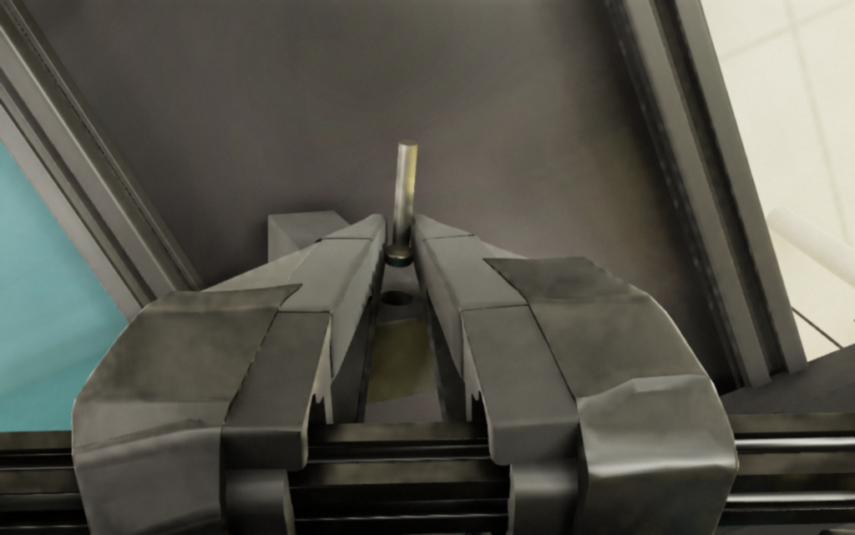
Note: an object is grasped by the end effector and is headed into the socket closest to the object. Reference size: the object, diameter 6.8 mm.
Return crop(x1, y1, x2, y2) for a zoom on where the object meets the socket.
crop(240, 170, 510, 440)
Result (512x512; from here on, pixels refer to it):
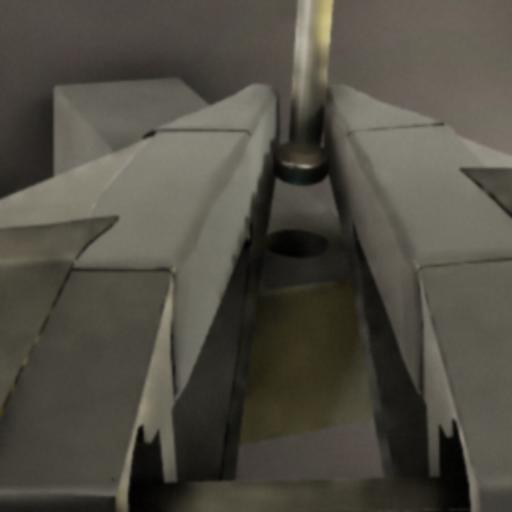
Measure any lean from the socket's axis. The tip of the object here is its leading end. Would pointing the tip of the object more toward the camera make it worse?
No
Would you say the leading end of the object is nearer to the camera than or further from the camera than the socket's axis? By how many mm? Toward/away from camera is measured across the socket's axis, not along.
2.7 mm nearer
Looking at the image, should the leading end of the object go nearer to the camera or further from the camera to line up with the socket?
Further
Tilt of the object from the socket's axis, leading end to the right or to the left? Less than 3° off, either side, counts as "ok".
ok
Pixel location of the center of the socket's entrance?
(296, 243)
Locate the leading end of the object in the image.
(300, 173)
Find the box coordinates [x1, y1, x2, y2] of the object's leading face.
[272, 160, 327, 187]
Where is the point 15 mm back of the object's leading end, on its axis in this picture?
(308, 61)
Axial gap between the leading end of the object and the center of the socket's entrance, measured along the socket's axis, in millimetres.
10.5 mm
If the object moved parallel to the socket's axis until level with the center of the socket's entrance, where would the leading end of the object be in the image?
(294, 252)
